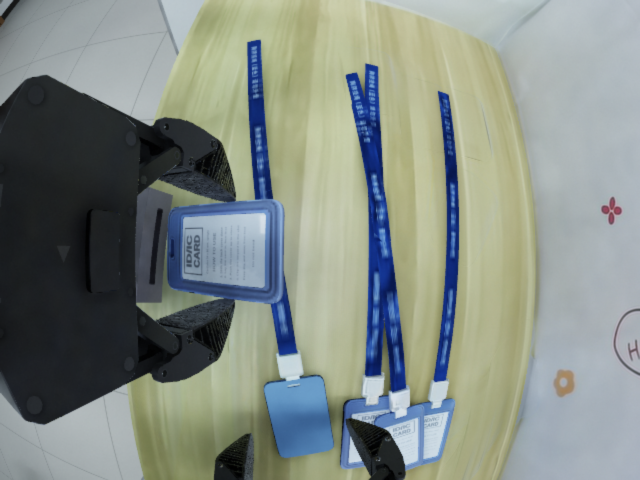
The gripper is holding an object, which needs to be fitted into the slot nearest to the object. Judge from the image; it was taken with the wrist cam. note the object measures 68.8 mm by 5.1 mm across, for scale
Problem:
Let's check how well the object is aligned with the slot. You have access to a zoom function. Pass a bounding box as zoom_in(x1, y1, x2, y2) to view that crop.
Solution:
zoom_in(130, 120, 320, 310)
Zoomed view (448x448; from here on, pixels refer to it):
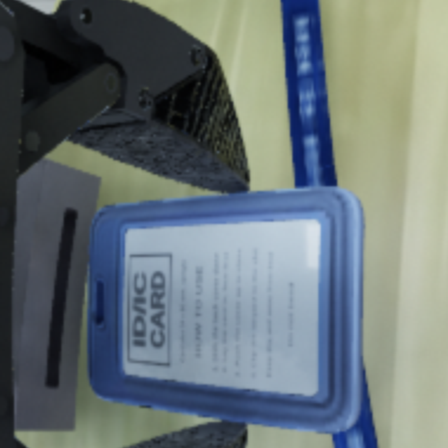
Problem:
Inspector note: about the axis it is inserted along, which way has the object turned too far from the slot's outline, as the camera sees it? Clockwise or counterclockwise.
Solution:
counterclockwise
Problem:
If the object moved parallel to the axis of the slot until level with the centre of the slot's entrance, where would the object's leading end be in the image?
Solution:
(60, 301)
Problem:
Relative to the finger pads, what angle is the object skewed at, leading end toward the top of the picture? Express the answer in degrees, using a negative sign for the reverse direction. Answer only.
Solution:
0
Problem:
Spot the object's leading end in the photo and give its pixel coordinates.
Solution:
(91, 302)
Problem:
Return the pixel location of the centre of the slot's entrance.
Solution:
(59, 297)
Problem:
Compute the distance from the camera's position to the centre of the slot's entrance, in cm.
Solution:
26.6 cm
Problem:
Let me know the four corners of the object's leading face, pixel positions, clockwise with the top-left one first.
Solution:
(89, 218), (99, 219), (96, 385), (86, 386)
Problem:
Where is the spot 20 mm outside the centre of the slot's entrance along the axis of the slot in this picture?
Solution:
(88, 298)
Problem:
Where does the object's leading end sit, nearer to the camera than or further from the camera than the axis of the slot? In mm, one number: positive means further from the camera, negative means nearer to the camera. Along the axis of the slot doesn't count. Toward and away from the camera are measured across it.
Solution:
0
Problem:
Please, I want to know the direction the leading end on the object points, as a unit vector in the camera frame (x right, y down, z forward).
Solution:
[-0.94, -0.01, 0.33]
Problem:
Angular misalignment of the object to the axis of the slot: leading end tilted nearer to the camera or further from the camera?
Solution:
Nearer
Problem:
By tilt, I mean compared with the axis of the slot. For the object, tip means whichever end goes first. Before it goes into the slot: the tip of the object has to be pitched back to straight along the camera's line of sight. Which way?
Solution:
Away from the lens
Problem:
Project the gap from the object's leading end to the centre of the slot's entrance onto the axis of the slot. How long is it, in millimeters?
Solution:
21 mm
